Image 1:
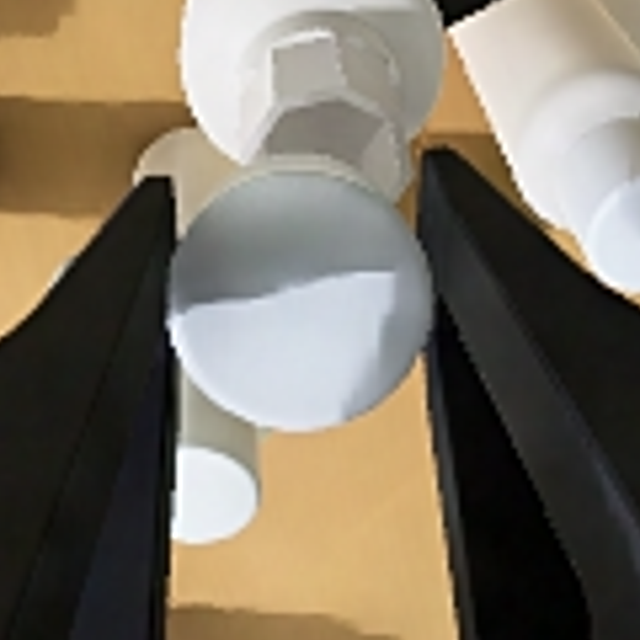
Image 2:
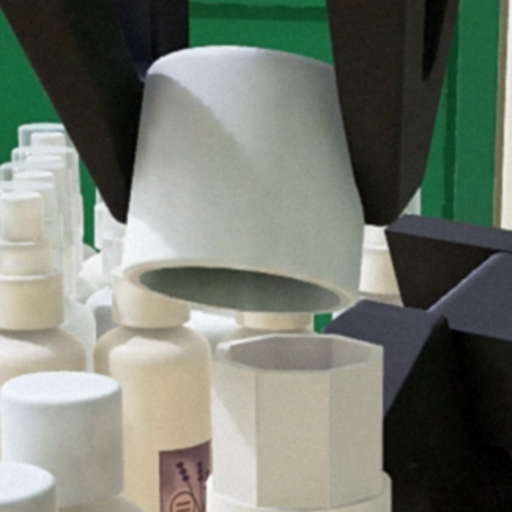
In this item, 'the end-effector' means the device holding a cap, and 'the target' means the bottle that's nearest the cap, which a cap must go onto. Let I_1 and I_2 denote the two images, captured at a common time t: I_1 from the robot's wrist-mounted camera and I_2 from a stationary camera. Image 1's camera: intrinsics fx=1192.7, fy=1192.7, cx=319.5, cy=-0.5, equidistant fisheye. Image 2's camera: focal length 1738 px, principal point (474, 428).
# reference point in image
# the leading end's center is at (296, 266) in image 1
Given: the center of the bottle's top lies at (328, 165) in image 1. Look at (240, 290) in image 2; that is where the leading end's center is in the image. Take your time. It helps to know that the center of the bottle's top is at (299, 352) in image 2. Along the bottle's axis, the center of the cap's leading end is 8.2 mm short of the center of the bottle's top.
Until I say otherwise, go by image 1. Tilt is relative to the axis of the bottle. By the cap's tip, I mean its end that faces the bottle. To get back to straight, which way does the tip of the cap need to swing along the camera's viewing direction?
Toward the camera
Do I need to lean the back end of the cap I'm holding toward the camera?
No.
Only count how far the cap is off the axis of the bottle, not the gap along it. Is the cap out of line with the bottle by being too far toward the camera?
No
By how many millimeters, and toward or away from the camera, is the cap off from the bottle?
7.6 mm away from the camera.
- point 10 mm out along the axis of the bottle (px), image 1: (335, 209)
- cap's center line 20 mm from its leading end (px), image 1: (299, 299)
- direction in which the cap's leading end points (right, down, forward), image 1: [-0.03, 0.07, 1.00]
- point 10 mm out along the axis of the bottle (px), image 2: (299, 263)
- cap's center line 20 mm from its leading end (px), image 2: (259, 109)
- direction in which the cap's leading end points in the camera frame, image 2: [-0.08, 0.99, -0.13]
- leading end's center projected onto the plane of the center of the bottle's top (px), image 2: (240, 365)
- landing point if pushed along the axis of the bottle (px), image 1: (293, 228)
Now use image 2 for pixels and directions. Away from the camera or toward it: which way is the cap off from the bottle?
toward
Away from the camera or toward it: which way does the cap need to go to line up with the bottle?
away
